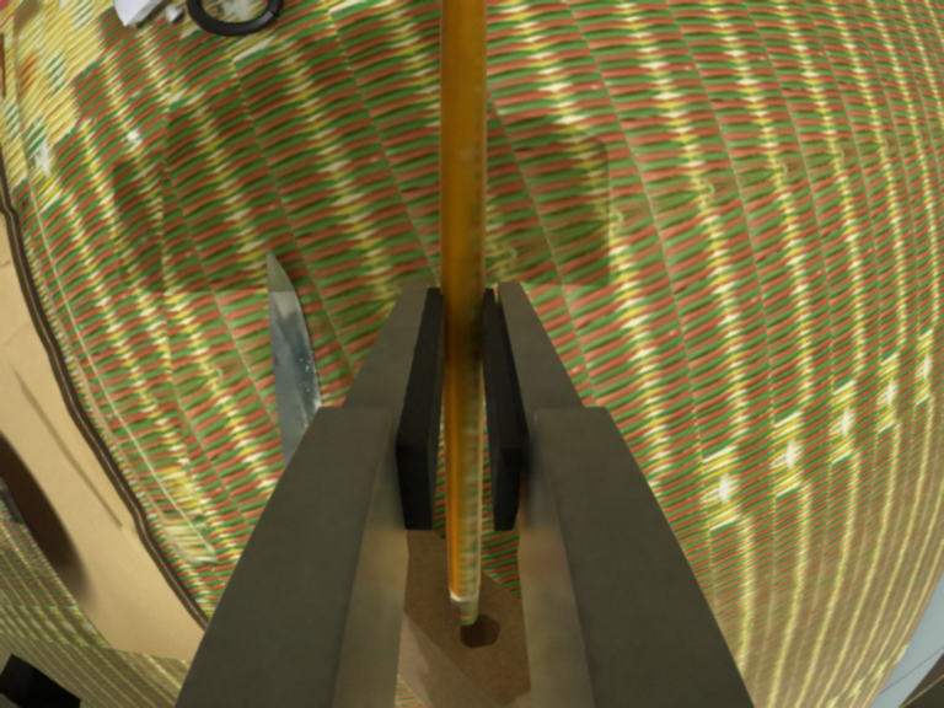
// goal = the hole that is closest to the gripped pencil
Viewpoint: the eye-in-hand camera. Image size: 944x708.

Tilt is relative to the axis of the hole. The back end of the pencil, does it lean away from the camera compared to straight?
No
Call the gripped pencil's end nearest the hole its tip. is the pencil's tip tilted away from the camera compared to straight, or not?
yes
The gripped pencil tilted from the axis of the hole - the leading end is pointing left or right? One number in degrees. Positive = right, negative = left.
0
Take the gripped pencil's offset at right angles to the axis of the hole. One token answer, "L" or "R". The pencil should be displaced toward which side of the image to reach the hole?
R
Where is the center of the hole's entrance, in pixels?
(477, 630)
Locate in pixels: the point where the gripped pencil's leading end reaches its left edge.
(452, 617)
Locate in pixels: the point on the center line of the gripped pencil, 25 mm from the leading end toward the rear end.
(464, 556)
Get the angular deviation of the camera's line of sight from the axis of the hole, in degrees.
39
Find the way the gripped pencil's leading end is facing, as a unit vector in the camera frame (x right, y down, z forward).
[0.00, 0.94, 0.34]
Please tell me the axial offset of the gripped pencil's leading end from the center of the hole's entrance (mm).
6
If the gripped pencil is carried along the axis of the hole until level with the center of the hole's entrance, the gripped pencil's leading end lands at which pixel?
(465, 631)
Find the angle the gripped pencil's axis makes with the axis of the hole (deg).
4
